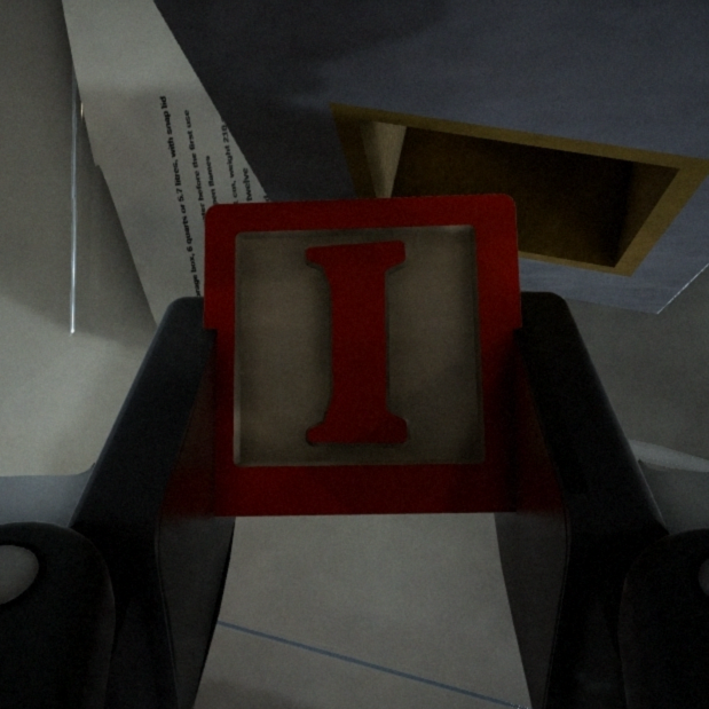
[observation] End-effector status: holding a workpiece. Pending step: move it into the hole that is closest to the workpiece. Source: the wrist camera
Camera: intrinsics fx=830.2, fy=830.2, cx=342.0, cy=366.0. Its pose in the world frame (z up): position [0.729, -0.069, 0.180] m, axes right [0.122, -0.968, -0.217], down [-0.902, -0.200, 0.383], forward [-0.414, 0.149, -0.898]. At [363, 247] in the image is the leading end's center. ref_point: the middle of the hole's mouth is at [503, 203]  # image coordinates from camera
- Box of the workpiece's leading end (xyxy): [204, 192, 515, 285]
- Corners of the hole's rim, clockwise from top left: [357, 118], [680, 168], [614, 267], [383, 227]
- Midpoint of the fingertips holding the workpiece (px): [365, 372]
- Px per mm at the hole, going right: 8.7
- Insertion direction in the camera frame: [0.22, -0.97, 0.14]
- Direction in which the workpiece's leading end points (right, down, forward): [-0.02, -0.99, 0.16]
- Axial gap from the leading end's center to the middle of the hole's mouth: 9.3 mm
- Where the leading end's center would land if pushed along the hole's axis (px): [381, 170]
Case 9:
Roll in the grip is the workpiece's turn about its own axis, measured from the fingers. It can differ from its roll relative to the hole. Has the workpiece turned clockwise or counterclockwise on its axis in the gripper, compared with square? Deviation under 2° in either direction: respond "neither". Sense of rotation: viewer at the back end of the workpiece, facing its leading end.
neither
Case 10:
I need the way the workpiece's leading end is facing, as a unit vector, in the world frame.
[0.82, 0.24, -0.52]
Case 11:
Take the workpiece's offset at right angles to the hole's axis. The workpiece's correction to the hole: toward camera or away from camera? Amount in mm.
Away from camera, 2.7 mm.
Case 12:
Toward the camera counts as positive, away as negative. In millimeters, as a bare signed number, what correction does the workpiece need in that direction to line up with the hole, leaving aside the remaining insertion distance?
-2.7
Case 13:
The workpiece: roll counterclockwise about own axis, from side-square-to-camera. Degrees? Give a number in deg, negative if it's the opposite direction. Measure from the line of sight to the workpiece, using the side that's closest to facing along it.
1
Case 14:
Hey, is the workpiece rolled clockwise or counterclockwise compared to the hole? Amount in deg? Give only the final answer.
4° clockwise
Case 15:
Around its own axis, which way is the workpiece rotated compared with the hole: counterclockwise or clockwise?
Clockwise
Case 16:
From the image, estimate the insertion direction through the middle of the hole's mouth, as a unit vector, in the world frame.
[0.84, 0.00, -0.54]
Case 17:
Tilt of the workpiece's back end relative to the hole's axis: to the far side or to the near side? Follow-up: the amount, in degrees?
0°
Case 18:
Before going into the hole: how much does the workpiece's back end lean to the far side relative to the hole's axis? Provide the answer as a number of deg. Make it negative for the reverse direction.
0
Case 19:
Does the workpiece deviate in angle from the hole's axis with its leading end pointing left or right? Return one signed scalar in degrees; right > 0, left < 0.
-14
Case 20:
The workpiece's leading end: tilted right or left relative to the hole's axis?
Left
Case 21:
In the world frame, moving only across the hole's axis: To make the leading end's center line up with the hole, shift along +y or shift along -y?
-y
